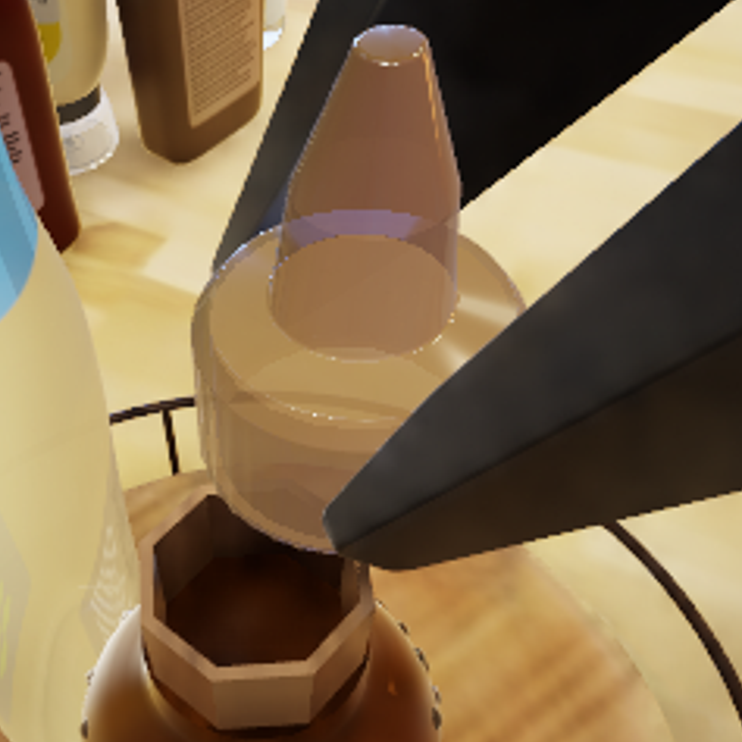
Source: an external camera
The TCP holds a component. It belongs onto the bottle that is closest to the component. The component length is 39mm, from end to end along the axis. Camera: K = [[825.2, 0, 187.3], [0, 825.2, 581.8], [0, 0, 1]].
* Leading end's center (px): (343, 435)
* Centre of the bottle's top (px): (253, 572)
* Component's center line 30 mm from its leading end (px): (375, 167)
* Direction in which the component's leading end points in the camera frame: [0.08, 0.51, 0.85]
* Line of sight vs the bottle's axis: 31.3 degrees
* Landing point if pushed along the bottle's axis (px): (340, 459)

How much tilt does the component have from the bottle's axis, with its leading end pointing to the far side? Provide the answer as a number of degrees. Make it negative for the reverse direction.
-0.3

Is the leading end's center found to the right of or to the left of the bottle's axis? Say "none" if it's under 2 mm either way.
Right

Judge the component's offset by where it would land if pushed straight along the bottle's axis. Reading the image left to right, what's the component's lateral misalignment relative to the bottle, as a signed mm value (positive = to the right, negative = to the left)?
+8.5 mm

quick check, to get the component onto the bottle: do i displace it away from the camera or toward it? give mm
toward the camera, 15.0 mm

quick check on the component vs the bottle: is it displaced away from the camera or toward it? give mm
away from the camera, 15.0 mm
